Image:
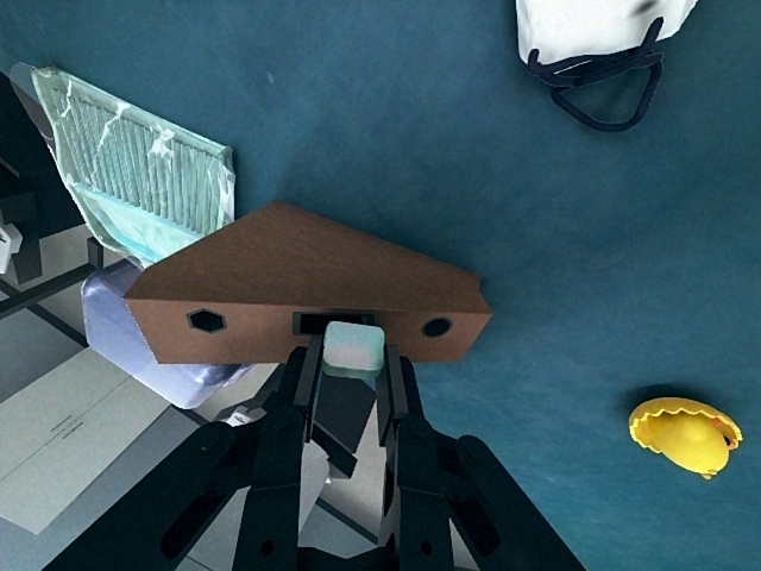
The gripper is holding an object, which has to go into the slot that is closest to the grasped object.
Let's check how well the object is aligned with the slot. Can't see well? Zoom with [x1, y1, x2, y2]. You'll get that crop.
[280, 250, 450, 420]
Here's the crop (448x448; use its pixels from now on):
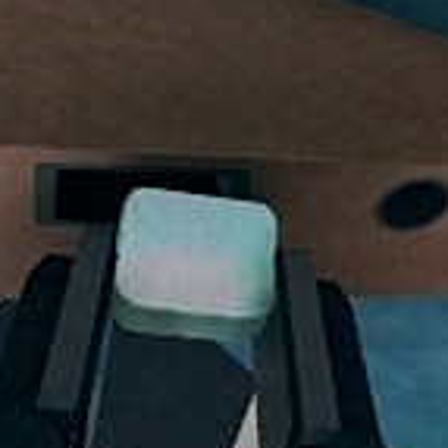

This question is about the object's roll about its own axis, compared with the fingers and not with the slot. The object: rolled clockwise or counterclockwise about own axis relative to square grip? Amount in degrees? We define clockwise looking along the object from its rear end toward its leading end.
clockwise, 2°

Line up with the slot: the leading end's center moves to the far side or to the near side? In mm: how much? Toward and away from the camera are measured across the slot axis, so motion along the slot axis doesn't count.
near side, 0.5 mm

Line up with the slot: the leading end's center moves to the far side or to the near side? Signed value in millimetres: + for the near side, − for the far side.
0.5

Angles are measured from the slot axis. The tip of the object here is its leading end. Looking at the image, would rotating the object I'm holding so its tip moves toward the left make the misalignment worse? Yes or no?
No

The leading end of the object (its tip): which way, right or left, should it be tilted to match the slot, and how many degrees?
Left, 8°

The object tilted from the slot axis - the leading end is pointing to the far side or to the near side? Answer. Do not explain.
near side

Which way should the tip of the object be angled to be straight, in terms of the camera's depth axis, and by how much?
Away from the camera, 5°

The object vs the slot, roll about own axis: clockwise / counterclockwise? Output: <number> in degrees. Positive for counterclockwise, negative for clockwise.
-1
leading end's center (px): (198, 210)
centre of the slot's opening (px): (143, 198)
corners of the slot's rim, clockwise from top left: (55, 168), (233, 175), (220, 223), (53, 220)
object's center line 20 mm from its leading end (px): (190, 314)
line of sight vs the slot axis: 50°
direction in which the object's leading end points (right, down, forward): [0.01, -0.73, 0.68]
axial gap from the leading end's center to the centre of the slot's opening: 3.5 mm
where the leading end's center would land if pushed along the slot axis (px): (197, 195)
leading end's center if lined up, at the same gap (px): (143, 213)
